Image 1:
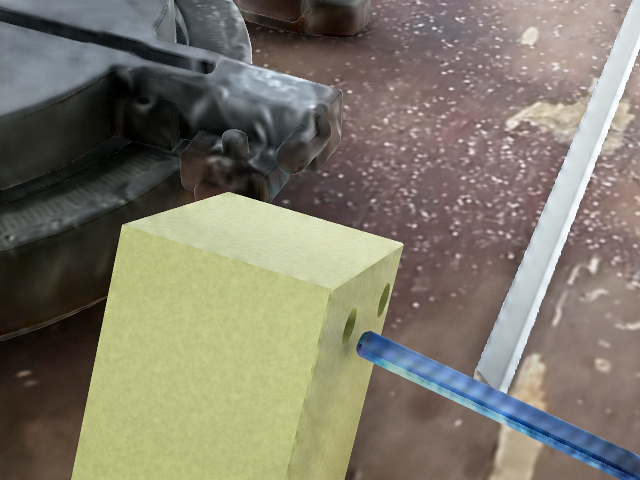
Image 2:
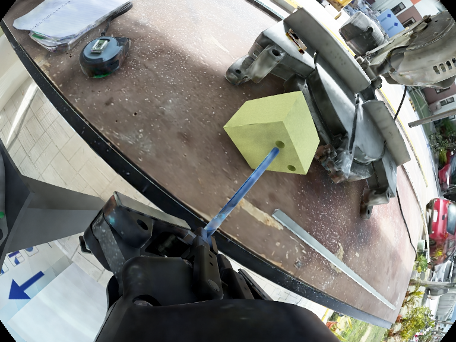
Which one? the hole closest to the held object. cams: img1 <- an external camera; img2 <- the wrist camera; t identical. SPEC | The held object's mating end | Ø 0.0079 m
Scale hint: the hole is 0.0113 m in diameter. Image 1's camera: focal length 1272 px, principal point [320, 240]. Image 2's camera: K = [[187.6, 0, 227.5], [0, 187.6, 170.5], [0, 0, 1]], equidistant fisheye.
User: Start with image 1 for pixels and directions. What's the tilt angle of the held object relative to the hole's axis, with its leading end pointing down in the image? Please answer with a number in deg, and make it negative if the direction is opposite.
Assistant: -7
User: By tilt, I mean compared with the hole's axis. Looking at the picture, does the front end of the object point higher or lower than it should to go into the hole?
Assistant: higher
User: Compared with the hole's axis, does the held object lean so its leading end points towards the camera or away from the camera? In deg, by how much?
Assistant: 1 degree away
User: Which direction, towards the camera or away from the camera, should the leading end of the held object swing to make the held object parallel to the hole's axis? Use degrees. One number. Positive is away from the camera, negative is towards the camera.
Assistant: -1
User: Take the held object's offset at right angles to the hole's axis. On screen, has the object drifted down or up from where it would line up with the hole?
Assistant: Down
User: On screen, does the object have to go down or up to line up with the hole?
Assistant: Up
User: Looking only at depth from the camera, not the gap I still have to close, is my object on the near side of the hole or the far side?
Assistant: It's on the far side.
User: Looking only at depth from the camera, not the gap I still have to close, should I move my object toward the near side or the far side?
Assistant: Toward the near side.
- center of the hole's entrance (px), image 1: [349, 326]
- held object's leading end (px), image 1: [360, 341]
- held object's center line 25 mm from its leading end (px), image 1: [441, 379]
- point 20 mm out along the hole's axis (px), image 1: [417, 348]
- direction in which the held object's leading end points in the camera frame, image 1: [-0.88, -0.39, 0.27]
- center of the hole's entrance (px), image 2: [280, 144]
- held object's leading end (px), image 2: [276, 149]
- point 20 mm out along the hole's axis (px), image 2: [272, 157]
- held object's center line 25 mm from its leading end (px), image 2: [264, 165]
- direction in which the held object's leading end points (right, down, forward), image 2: [0.64, -0.70, 0.32]
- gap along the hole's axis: 3.2 mm
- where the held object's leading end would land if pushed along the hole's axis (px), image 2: [278, 147]
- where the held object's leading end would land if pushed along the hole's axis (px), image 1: [350, 338]
